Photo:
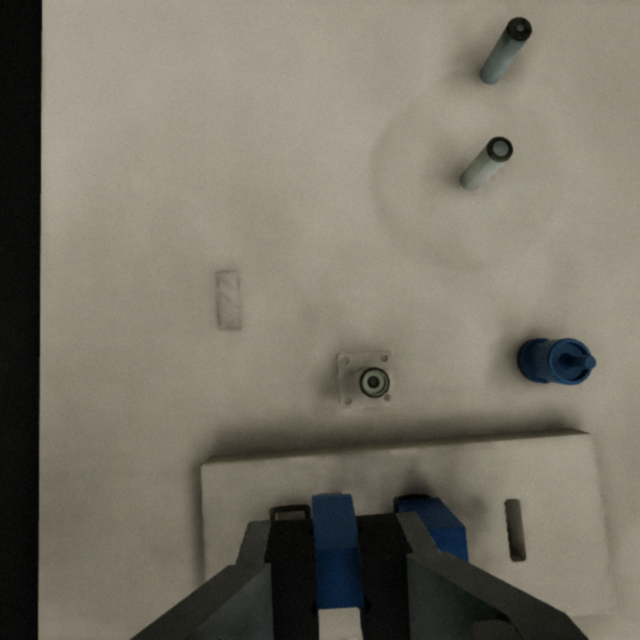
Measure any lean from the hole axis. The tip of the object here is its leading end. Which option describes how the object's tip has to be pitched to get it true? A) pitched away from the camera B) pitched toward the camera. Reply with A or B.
B
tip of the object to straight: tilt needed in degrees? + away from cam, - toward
-9°
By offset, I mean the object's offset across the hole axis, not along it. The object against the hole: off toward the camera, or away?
toward the camera
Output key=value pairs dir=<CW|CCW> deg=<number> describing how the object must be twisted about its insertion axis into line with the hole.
dir=CCW deg=2
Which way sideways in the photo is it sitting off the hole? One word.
right
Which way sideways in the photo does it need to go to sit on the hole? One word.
left
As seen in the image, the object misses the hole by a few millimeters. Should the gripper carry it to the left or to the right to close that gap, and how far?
To the left, 11 mm
